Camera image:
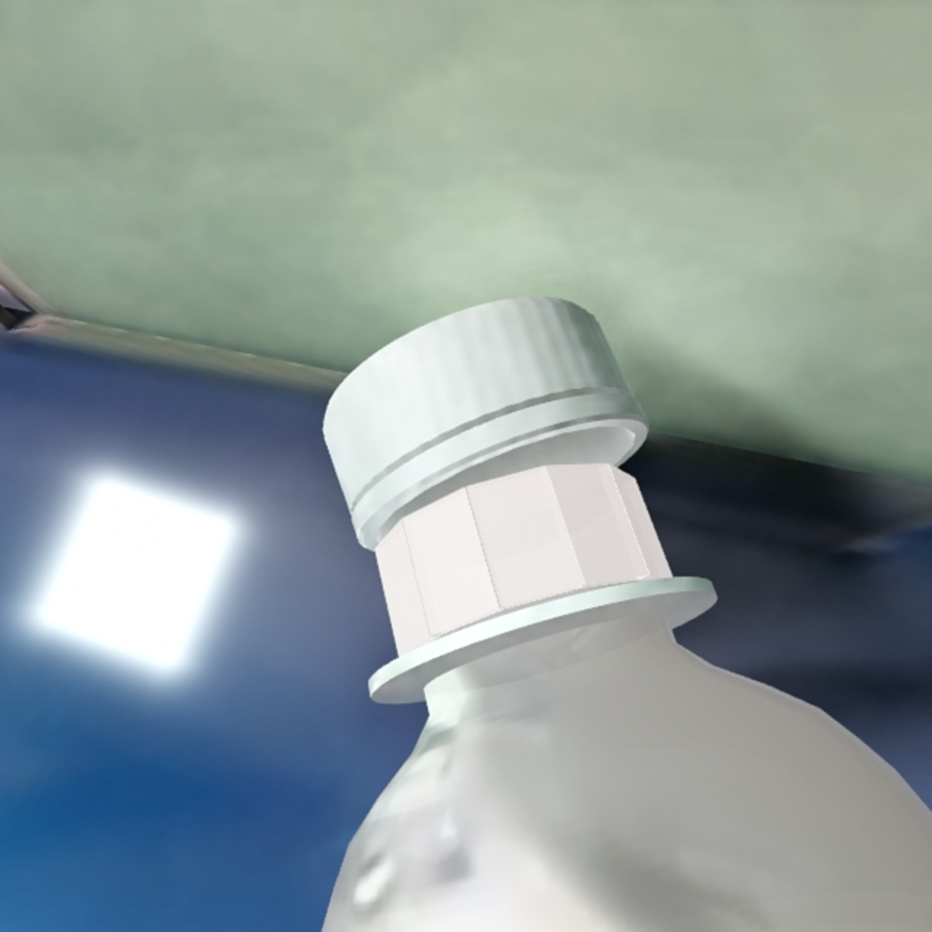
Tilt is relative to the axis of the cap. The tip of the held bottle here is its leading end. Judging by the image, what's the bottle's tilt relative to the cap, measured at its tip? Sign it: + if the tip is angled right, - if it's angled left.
5°
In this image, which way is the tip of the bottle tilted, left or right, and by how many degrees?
Right, 5 degrees
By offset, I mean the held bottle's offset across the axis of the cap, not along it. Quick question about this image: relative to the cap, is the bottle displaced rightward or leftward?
It's displaced leftward.
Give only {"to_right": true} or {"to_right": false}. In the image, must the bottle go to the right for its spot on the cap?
{"to_right": true}
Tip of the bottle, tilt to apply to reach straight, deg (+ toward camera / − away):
6°
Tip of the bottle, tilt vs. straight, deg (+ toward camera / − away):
-6°
